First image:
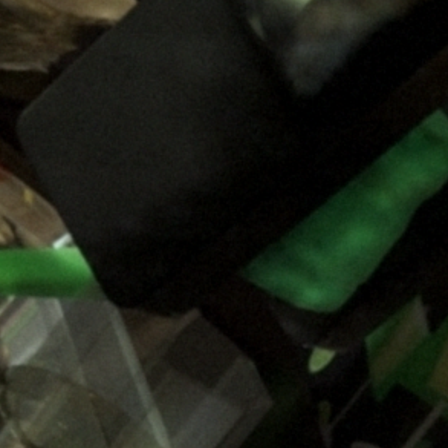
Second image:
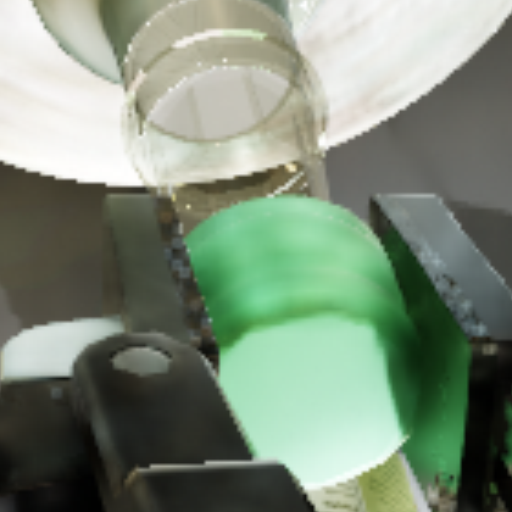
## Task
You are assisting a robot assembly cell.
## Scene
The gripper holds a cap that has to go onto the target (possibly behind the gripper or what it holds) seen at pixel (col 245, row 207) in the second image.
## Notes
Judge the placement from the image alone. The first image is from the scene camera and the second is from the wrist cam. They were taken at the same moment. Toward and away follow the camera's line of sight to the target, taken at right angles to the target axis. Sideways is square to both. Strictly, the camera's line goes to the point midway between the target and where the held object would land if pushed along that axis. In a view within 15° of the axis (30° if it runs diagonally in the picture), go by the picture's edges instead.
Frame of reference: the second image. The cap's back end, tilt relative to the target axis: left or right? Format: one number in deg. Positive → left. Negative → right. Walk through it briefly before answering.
Leading end at x=273, y=289
10 mm back along its center line: x=289, y=348
If it were straight, that would be at x=289, y=349
The difference has a component of 0.9 px right
At about 9.73 px/mm, that's 0.9 / 9.73 = 0.1 mm
Its back end leans asin(0.1 / 10) = 1° that way, so its leading end points left
So: -1

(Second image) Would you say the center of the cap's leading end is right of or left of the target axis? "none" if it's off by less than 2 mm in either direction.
none

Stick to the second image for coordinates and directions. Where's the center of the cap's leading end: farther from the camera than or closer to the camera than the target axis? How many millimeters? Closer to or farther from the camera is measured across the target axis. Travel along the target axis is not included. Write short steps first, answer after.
The second image: leading end at x=273, y=289, target at x=245, y=207
The first image: leading end at x=227, y=222, target at x=183, y=338
Let g be the gap along the axis, d the offset away from the second image's camera, and s the offset to the right in the second image
s ≈ 0.7 mm
In the second image it looks 9.3 mm out along the axis: 0.6 g + 0.8 d = 9.3
In the first image it looks 10.8 mm out along the axis: 0.96 g + 0.06 d - 0.29 s = 10.8
Solving: g = 11.3 mm, d = 3.2 mm
So: 3.2 mm farther
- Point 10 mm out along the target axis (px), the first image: x=248, y=255
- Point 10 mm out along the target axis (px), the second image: x=259, y=261
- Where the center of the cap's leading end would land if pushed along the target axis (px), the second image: x=257, y=227
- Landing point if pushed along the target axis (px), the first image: x=155, y=317

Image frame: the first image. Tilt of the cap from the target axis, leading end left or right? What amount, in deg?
1° left
